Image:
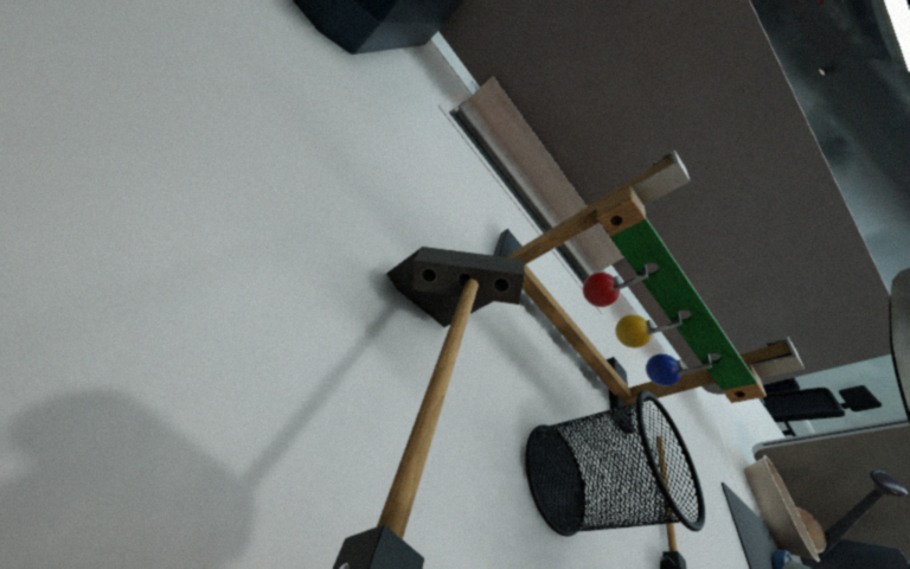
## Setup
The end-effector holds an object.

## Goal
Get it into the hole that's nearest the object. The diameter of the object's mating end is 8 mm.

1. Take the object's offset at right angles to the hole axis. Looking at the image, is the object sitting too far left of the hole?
No
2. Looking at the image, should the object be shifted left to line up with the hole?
Yes
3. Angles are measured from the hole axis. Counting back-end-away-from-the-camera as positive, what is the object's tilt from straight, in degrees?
3 degrees
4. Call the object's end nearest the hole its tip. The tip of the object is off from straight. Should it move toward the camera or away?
away
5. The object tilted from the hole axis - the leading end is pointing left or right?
right
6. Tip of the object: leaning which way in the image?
Right
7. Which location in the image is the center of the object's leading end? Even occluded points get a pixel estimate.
x=472, y=283
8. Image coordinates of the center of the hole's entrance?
x=464, y=280
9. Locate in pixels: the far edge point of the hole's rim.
x=463, y=286
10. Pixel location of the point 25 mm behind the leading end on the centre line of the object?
x=465, y=303
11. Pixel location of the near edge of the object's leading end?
x=473, y=278
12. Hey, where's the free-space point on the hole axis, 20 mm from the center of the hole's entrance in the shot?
x=460, y=294
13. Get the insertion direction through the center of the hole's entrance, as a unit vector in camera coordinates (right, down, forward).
[0.14, -0.42, 0.90]
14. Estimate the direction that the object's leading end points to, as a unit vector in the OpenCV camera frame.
[0.19, -0.46, 0.87]
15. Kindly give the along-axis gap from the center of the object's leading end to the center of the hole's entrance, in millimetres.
3.6
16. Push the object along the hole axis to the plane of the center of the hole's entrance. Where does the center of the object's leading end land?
x=472, y=281
